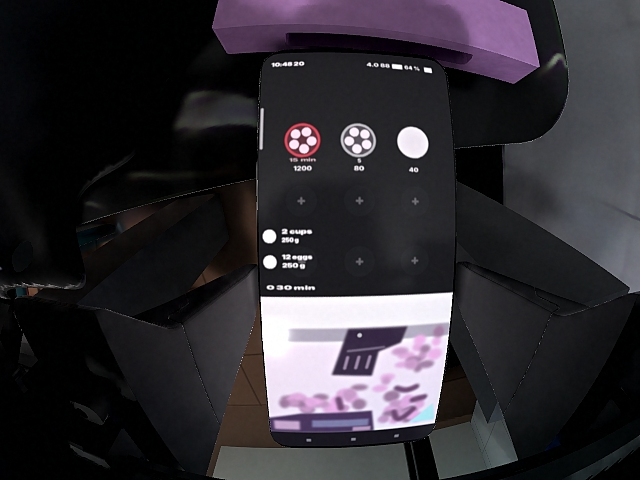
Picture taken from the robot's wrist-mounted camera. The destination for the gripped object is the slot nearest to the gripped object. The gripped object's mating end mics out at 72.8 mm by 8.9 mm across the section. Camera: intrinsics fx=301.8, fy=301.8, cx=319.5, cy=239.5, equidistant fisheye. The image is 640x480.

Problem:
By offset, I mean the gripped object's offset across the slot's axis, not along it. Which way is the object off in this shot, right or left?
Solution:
It's off to the left.
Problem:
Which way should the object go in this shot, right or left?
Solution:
It should go right.
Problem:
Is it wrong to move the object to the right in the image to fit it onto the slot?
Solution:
No
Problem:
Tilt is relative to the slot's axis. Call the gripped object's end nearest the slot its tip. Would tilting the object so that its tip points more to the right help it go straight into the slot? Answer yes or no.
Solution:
yes
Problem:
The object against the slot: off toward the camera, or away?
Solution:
away
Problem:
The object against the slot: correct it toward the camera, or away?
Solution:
toward the camera
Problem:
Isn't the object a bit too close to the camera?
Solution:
No
